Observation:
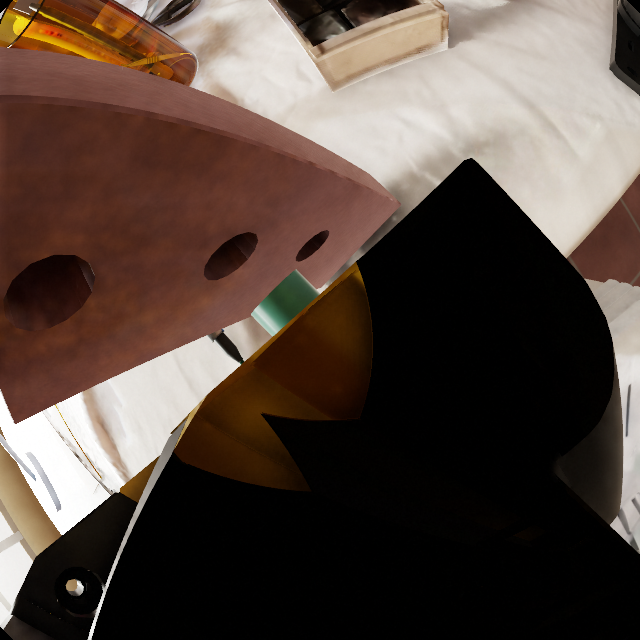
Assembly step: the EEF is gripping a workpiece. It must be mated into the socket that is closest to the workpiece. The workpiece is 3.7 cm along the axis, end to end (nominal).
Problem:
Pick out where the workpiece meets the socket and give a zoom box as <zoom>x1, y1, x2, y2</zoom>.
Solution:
<zoom>150, 180, 350, 380</zoom>
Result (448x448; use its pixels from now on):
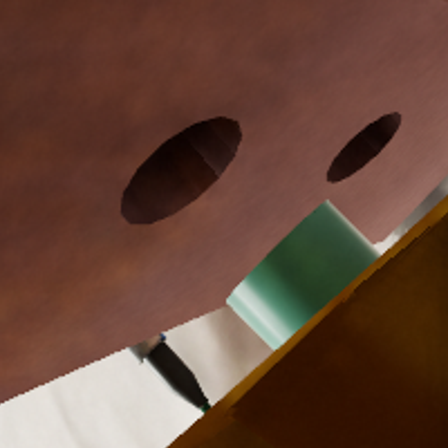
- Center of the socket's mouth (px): [182, 172]
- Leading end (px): [274, 249]
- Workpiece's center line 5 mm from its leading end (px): [307, 283]
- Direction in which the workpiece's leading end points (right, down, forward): [-0.70, -0.71, -0.09]
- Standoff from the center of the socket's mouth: 15 mm
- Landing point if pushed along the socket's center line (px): [192, 152]

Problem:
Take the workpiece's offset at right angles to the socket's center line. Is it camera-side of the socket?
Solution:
Yes.

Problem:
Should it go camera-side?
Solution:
No.

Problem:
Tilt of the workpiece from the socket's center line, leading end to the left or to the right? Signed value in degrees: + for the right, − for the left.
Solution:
-4

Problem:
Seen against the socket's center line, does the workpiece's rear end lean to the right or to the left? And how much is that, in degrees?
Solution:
Right, 4°

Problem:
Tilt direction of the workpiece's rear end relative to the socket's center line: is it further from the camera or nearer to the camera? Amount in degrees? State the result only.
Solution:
Further, 11°

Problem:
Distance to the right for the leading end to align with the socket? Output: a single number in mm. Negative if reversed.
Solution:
-2
